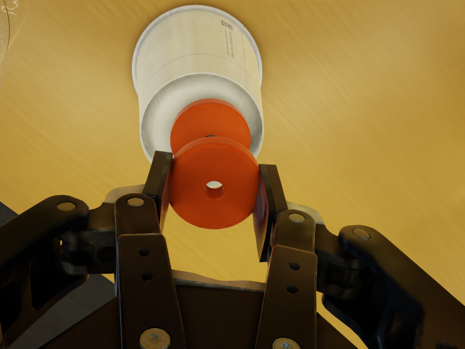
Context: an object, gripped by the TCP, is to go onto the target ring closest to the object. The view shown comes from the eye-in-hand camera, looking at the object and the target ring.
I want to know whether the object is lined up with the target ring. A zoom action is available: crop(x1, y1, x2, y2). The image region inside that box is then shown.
crop(110, 50, 320, 260)
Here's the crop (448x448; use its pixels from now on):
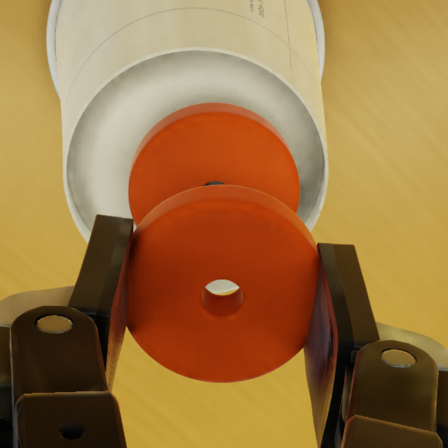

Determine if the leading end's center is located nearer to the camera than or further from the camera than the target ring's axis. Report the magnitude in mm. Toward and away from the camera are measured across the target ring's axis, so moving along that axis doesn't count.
1.9 mm further

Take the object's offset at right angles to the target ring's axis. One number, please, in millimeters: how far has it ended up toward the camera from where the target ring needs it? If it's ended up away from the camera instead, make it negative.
-1.9 mm

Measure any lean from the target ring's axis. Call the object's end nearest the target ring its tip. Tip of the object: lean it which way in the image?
Left

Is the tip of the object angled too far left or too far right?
Too far right

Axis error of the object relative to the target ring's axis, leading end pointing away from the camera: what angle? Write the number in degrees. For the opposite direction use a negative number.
1.1
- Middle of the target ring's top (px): (214, 197)
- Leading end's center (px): (222, 274)
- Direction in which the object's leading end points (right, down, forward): [-0.03, -0.45, 0.89]
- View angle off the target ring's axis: 23.5 degrees
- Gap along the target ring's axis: 31.7 mm
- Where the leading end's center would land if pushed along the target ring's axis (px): (214, 206)
